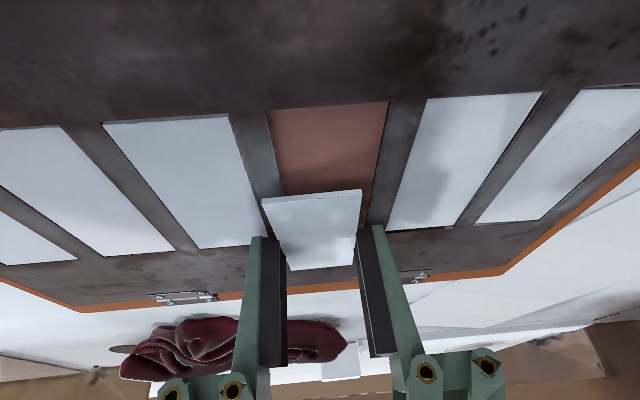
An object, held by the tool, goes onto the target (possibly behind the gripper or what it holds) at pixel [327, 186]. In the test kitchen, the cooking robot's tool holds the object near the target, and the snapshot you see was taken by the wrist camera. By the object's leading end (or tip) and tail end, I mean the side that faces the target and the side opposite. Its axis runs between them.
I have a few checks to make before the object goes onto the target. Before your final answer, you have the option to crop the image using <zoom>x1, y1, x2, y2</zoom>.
<zoom>200, 90, 510, 400</zoom>
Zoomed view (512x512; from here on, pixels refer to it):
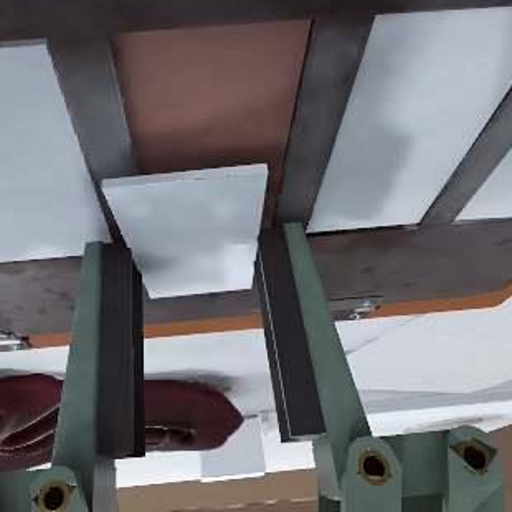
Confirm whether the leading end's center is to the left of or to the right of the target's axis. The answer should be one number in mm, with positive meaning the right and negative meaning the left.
-6.6
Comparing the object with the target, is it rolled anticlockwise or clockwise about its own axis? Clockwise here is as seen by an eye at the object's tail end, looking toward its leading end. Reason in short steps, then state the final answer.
Across its leading end, its midline runs from [132, 249] to [256, 237]
Matched to the target, that would run from [131, 248] to [256, 238]
So it's rolled about 2° anticlockwise
=> anticlockwise
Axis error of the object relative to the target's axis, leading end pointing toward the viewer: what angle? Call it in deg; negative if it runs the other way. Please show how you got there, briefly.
If it were straight, the object would be seen about 61° from end-on
It's seen about 66° from end-on
Its tail end leans 66 - 61 = 5° away from the viewer, so its leading end points toward the viewer
=> 5
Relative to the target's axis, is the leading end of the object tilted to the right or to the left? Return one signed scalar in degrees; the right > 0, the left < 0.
0
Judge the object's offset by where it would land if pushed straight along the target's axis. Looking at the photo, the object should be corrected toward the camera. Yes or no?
Yes
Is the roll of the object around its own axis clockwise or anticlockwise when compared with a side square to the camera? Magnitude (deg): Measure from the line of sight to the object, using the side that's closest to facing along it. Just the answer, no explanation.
1° anticlockwise
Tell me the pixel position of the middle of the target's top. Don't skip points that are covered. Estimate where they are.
[211, 159]
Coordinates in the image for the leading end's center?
[194, 243]
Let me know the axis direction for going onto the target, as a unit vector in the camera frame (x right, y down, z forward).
[-0.08, -0.80, 0.60]
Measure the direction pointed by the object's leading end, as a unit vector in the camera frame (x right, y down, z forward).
[-0.09, -0.85, 0.52]
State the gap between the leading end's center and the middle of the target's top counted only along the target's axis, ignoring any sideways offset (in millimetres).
5.8
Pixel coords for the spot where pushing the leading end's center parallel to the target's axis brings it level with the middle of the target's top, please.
[192, 225]
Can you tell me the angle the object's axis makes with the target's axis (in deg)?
5
